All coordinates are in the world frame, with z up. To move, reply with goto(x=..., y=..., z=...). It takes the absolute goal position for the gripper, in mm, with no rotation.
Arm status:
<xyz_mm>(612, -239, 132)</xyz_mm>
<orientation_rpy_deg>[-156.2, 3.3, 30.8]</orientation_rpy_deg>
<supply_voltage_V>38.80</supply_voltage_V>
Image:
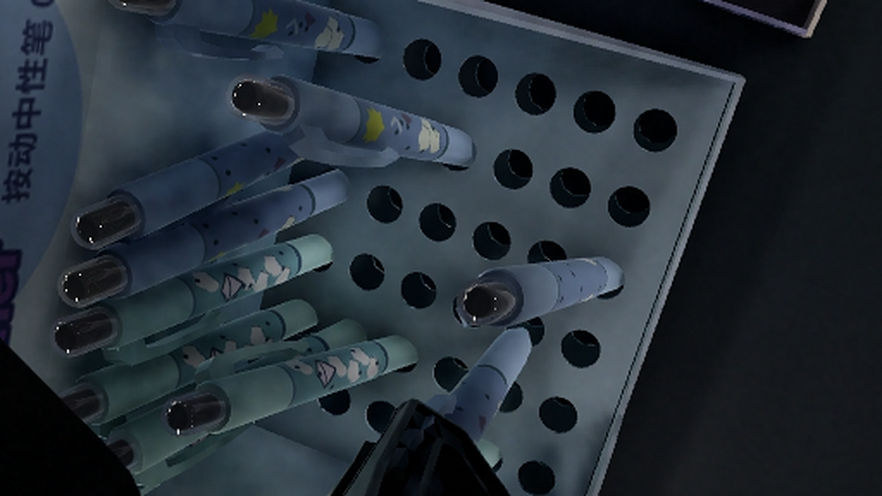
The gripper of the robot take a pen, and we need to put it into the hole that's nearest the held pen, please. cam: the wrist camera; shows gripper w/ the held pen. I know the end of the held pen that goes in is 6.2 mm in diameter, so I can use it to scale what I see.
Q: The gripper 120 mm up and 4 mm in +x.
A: goto(x=616, y=-239, z=252)
